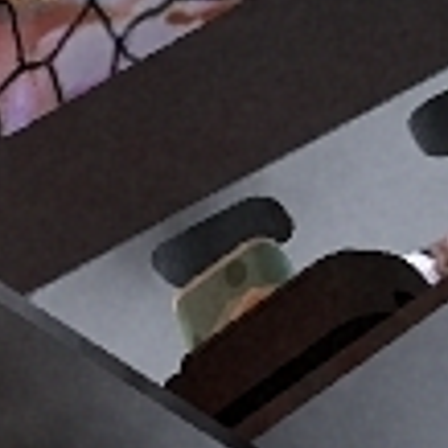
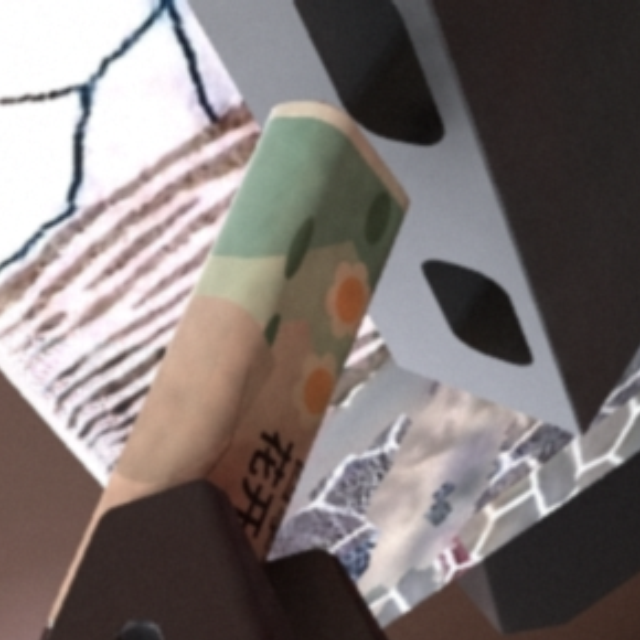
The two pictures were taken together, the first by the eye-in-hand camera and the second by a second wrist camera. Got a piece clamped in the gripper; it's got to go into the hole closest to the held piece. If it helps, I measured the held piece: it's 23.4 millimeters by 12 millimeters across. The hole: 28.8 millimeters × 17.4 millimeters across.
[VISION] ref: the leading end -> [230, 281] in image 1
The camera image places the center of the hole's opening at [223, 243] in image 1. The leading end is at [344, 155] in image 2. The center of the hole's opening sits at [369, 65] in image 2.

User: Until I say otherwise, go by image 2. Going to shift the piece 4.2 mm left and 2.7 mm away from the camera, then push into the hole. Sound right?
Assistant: No. Tilt the piece's rear end 12.1° left, pivoting on its leading end. Roll it 4.0° clockwise, as seen from its rear end. Then make that move, and slide it straight in.
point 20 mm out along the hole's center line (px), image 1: [244, 322]
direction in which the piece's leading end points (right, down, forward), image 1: [-0.24, -0.51, 0.83]
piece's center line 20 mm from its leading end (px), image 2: [286, 294]
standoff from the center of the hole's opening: 13.6 mm
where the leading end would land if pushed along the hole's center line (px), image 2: [402, 76]
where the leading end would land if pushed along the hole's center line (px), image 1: [215, 228]
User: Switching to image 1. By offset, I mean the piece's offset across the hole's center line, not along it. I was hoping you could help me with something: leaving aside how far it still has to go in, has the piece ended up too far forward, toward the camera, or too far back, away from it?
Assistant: forward
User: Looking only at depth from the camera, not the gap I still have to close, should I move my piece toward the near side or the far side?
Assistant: Toward the far side.
